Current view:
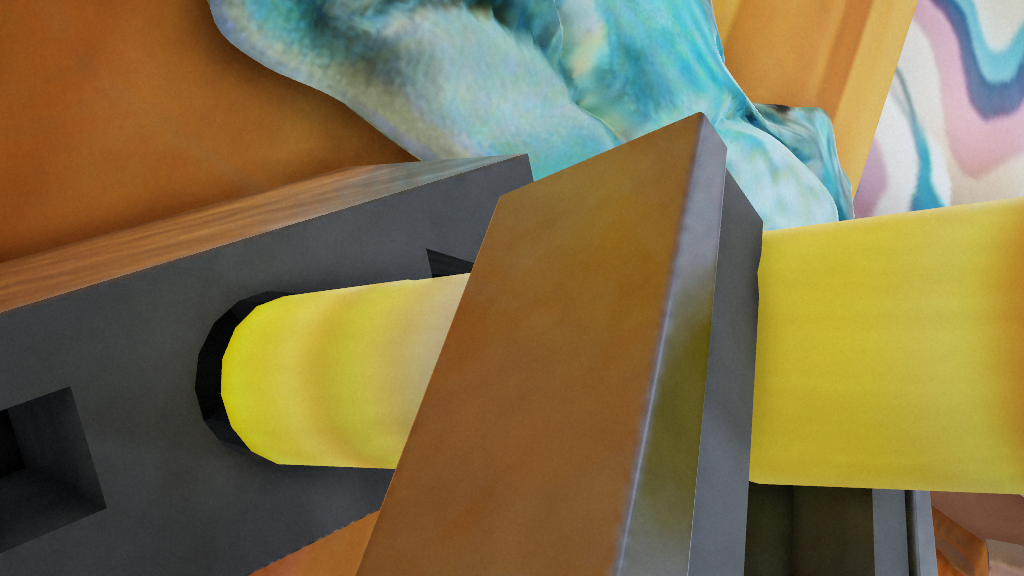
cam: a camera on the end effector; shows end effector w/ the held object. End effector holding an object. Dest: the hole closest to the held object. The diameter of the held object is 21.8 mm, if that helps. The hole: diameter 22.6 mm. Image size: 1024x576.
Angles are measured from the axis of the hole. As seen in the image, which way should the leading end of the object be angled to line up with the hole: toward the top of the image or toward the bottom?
top
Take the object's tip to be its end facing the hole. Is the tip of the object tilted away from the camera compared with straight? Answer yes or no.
no
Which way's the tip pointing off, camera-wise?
Toward the camera.
